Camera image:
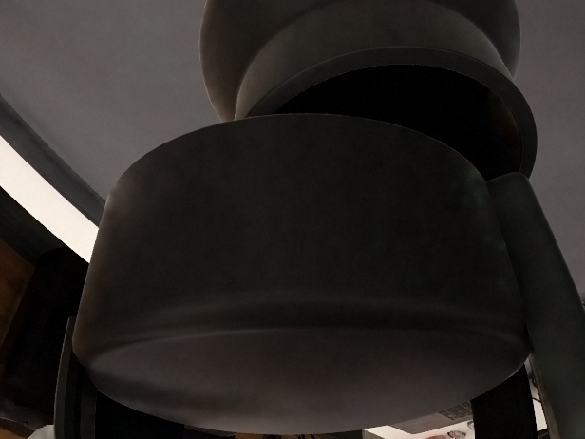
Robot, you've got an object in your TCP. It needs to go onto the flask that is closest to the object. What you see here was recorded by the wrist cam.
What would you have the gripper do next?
Tilt the object's tail end 5° closer to the camera, pivoting on its leading end. Shift the object 14.6 mm right and 3.2 mm closer to the camera. Then slide it straight on.

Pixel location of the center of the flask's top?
(387, 184)

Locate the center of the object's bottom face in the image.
(300, 252)

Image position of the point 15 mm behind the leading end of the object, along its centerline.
(304, 342)

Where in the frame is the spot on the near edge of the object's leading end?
(267, 110)

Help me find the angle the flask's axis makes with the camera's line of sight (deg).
48

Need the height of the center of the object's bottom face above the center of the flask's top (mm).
9.6

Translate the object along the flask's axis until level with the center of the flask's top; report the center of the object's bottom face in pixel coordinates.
(300, 205)

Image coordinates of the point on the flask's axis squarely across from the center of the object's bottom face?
(395, 231)
